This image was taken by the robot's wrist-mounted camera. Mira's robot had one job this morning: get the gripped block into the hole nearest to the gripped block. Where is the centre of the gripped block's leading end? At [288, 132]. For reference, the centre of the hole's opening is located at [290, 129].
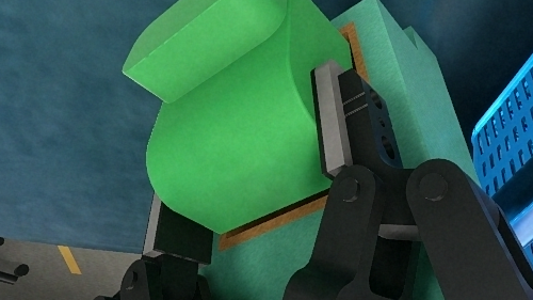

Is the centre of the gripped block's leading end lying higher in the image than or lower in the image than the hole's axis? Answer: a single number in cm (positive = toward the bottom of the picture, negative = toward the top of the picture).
0.15
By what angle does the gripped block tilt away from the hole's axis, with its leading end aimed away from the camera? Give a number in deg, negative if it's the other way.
-5
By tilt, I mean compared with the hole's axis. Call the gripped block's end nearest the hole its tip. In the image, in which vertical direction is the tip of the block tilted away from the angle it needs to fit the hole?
Down
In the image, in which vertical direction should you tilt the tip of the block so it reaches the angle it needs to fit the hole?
Up
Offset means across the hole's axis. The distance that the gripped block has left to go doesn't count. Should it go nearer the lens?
No
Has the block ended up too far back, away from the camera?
No
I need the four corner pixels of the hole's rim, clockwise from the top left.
[232, 102], [347, 31], [381, 171], [226, 239]
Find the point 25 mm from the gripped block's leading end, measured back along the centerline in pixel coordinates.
[242, 96]
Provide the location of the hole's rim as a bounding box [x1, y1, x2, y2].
[226, 31, 381, 239]
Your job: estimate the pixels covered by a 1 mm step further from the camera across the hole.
1.6
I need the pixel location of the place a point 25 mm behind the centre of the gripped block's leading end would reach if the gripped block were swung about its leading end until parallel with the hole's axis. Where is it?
[242, 101]
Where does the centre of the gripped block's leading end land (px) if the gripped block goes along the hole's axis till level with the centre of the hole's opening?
[295, 137]
